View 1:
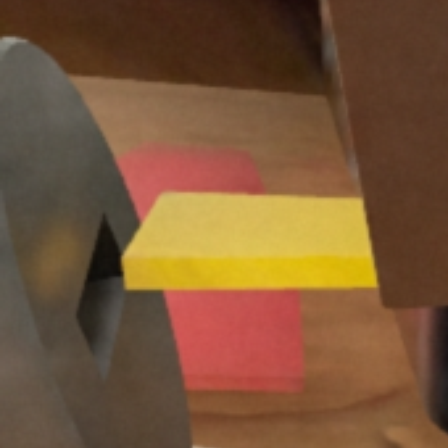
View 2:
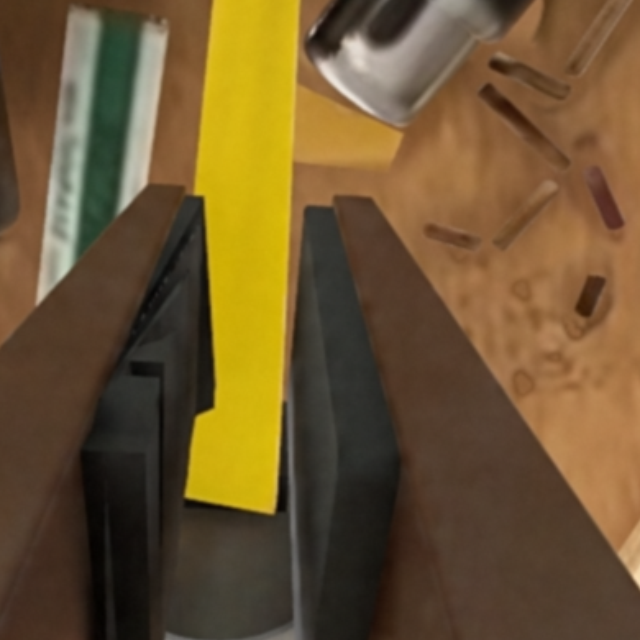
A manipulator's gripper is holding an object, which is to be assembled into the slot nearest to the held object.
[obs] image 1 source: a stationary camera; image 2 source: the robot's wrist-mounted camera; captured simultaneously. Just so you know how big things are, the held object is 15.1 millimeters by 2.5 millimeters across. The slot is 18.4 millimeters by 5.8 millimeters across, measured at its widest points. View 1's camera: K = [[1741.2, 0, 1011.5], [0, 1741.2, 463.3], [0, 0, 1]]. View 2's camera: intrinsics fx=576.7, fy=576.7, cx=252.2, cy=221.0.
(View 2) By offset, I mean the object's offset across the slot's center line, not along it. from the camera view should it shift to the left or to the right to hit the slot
to the right
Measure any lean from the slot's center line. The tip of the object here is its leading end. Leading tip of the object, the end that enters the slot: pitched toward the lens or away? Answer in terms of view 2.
Toward the lens
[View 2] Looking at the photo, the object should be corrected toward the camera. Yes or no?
No
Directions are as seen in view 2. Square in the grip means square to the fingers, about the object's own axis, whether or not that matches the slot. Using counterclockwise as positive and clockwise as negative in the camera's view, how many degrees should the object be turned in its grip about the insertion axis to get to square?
+7°
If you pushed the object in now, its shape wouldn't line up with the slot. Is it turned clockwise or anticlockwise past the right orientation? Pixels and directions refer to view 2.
It's turned clockwise past it.
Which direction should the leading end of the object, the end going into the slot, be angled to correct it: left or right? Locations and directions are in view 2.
right
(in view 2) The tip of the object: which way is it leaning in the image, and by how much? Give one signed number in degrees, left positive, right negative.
7°
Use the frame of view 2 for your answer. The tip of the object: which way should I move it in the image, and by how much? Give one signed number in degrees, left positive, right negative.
-7°
